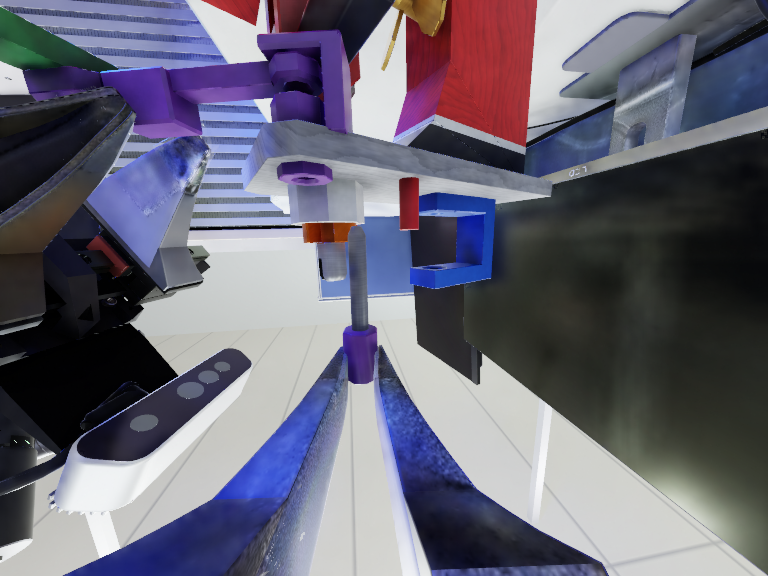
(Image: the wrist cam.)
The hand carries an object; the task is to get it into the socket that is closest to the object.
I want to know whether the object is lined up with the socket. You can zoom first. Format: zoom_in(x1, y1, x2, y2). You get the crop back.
zoom_in(260, 120, 480, 340)
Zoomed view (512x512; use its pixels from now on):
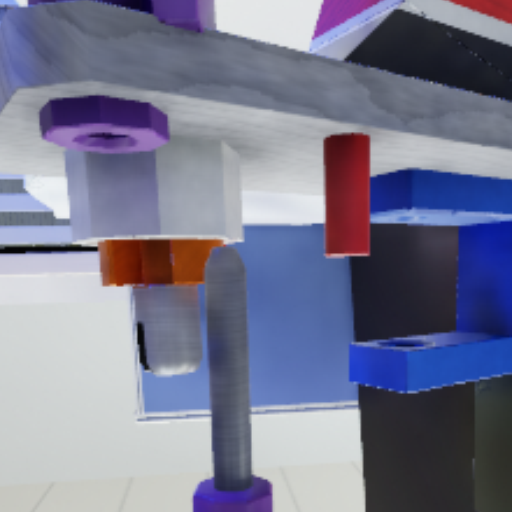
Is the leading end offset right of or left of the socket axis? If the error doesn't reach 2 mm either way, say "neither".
Right
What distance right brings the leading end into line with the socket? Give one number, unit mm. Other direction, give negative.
-17.5
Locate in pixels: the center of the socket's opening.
(106, 140)
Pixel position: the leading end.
(224, 247)
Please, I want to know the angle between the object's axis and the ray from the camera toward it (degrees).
87.0
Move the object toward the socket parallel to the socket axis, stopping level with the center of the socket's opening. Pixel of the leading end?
(219, 138)
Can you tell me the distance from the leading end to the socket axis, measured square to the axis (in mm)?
17.7
